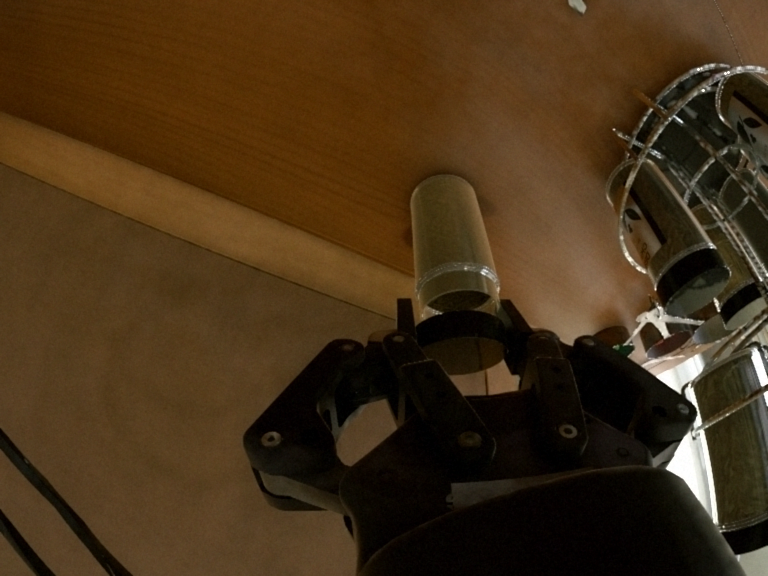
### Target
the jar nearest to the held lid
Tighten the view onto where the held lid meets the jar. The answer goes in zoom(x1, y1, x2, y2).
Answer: zoom(360, 240, 520, 400)
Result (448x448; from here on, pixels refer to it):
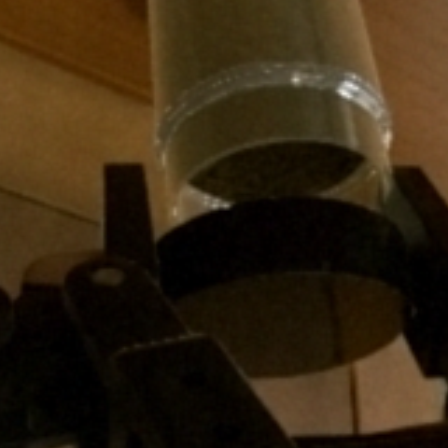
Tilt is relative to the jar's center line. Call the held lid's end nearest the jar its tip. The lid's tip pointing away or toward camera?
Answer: toward
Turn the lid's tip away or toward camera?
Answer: away
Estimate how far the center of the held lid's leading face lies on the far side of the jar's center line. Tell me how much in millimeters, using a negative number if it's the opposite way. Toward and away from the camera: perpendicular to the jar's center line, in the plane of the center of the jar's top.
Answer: 0
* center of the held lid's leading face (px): (274, 265)
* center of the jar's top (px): (281, 205)
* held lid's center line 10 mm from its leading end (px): (279, 319)
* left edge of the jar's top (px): (168, 220)
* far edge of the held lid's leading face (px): (281, 319)
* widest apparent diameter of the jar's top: 228 px
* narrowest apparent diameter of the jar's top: 125 px
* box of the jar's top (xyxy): [167, 135, 394, 263]
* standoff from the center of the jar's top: 12 mm
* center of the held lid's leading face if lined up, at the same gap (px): (289, 262)
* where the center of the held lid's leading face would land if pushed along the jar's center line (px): (267, 208)
